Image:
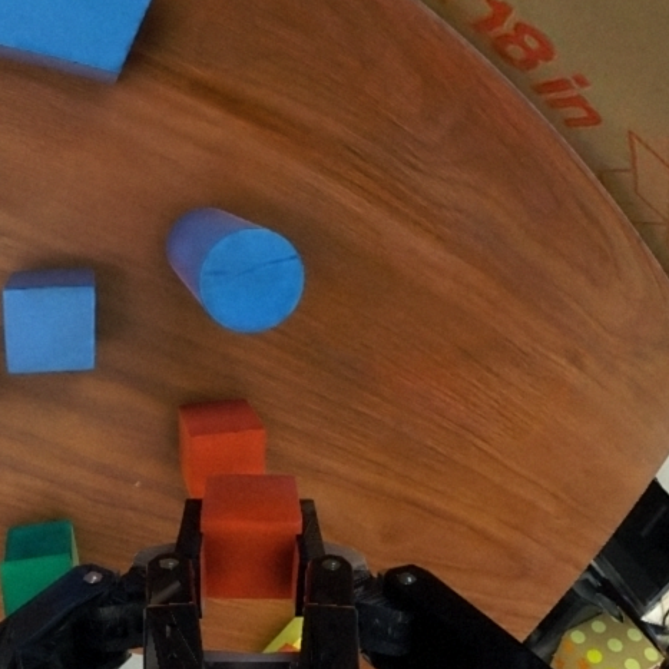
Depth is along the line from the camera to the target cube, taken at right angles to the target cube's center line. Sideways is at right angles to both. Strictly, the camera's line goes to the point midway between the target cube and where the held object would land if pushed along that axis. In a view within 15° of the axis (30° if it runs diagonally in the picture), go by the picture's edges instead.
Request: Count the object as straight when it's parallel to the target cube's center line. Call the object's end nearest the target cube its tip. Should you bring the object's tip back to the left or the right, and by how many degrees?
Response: The left, 12°
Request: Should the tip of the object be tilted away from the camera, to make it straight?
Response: No
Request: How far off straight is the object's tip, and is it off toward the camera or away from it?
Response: 11°, away from the camera
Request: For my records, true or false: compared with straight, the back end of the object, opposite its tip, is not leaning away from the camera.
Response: True
